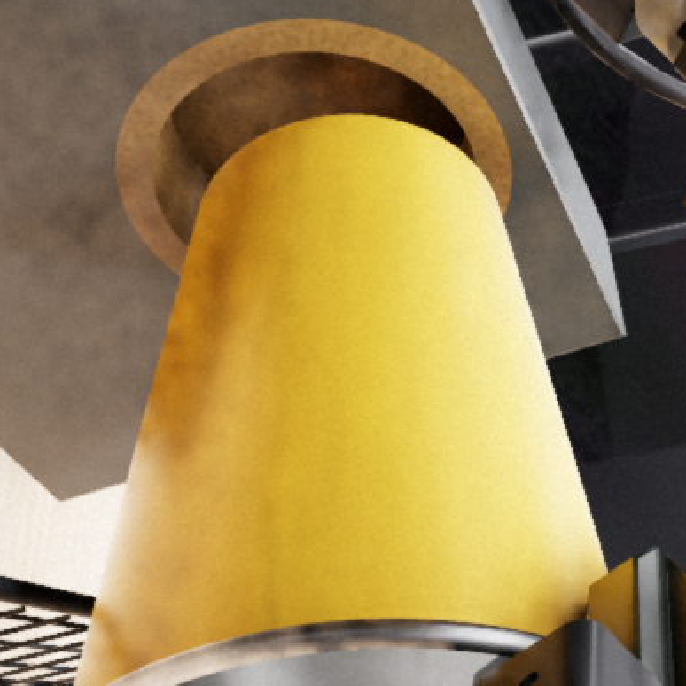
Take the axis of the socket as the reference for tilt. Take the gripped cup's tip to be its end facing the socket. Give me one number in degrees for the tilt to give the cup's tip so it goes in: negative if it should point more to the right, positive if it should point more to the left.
-2°
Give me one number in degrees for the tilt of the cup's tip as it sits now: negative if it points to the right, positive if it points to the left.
+2°
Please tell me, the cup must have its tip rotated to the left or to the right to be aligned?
To the right.
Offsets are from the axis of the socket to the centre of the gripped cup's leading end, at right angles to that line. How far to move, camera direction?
2.8 mm toward the camera.
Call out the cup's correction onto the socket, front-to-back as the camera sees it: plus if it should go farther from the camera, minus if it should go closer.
-2.8 mm
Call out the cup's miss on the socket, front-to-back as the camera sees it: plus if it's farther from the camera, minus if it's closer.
+2.8 mm
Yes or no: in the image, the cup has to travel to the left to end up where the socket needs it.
Yes
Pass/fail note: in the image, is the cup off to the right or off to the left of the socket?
Off to the right
